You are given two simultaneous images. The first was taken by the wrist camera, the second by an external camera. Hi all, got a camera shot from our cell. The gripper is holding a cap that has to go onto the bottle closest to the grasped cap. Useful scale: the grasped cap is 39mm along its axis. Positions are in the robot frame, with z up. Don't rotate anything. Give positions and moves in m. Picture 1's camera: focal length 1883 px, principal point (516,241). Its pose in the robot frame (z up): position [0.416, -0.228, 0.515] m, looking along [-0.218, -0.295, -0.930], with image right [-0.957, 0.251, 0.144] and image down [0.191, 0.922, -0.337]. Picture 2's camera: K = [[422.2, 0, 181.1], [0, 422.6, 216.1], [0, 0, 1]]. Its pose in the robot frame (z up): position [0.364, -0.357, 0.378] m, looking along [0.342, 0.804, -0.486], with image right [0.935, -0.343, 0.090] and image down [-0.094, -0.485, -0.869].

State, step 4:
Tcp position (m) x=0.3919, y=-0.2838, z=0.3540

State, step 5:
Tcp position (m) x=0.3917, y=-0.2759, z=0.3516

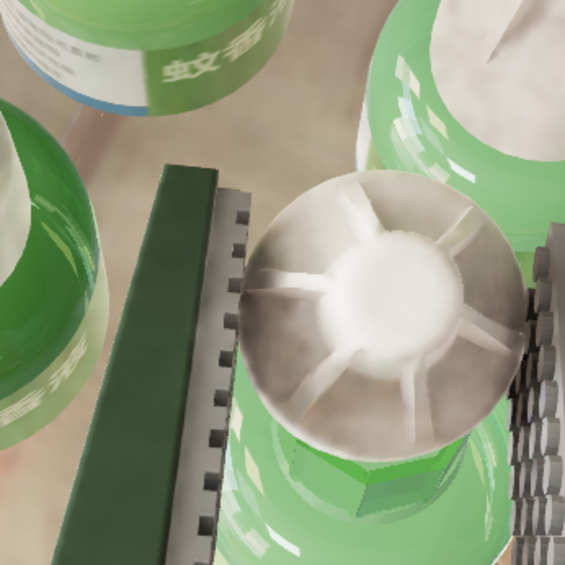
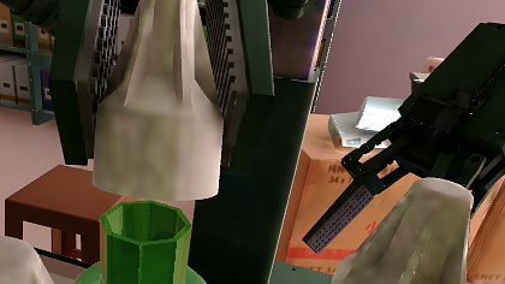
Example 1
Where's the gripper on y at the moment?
-0.2759
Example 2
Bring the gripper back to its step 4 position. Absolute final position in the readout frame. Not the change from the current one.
x=0.3919, y=-0.2838, z=0.3540
